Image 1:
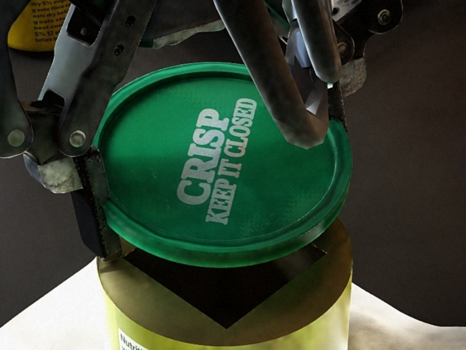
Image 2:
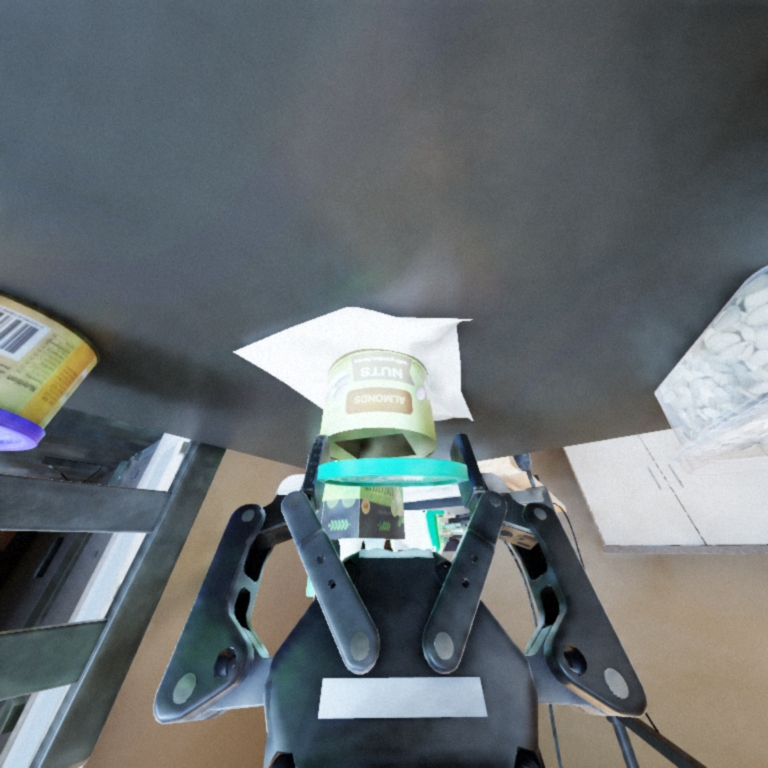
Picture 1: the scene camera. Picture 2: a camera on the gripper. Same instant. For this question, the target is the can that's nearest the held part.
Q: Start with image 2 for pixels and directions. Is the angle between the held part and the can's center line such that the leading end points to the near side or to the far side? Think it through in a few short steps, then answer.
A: If it were straight, the held part would be seen about 76° from end-on
It's seen about 83° from end-on
Its rear end leans 83 - 76 = 7° to the far side, so its leading end points to the near side
Answer: near side
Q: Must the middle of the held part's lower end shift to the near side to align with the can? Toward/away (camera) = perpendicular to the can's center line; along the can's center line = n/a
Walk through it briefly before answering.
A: Image 2: leading end at (391, 469), can at (378, 449)
Image 1: leading end at (216, 166), can at (224, 254)
Let g be the gap along the axis, d the offset away from image 2's camera, and s the offset to the right in image 2
s ≈ 8.6 mm
In image 2 it looks 12.0 mm out along the axis: 0.95 g + 0.31 d - 0.01 s = 12.0
In image 1 it looks 28.7 mm out along the axis: 0.74 g - 0.59 d + 0.32 s = 28.7
Solving: g = 19.2 mm, d = -19.9 mm
Answer: no
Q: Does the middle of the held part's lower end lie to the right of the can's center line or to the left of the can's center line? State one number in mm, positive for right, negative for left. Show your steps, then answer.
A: Leading end at (391, 469), can at (378, 449)
Gap along the axis ≈ 19.2 mm
Pushed straight on, it lands at (390, 438)
Its miss has a component of 12.7 px right
Scale that way ≈ 1.47 px/mm
Offset = 12.7 / 1.47 = 8.6 mm
Answer: 8.6
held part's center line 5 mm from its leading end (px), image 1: (217, 155)
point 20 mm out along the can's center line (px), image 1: (223, 207)
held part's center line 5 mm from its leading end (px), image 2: (391, 478)
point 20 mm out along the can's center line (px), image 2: (378, 478)
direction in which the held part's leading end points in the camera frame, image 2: [0.00, -0.90, 0.44]
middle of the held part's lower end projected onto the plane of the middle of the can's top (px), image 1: (217, 211)
